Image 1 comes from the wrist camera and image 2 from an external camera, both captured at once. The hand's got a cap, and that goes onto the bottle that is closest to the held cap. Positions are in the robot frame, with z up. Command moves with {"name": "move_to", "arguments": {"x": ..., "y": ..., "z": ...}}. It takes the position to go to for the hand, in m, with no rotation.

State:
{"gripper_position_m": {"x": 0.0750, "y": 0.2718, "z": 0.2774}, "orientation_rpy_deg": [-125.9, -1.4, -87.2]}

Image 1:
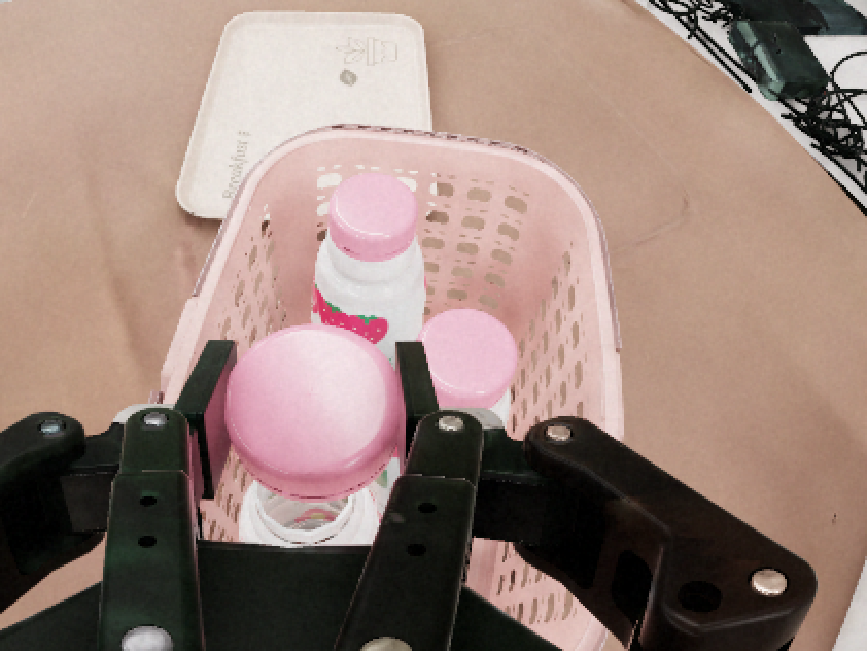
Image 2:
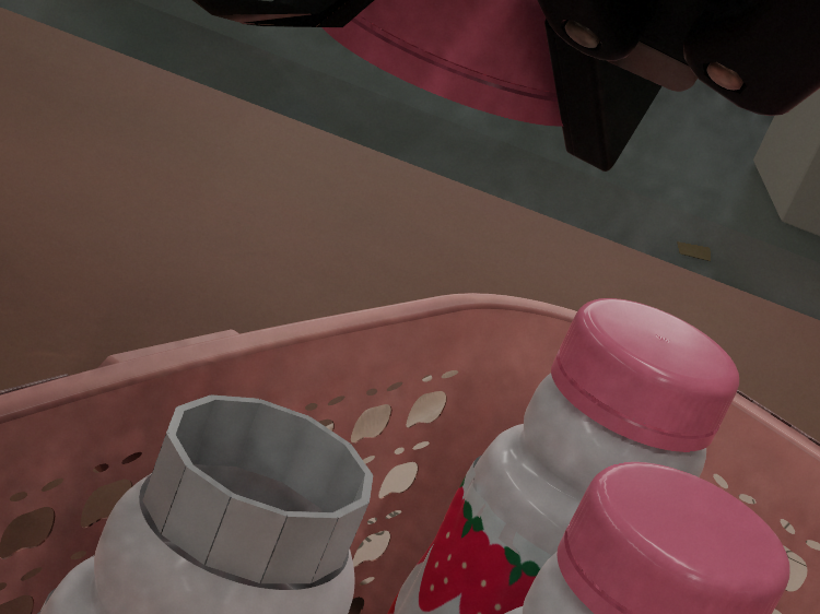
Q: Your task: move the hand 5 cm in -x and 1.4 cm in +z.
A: {"name": "move_to", "arguments": {"x": 0.0250, "y": 0.2718, "z": 0.2914}}
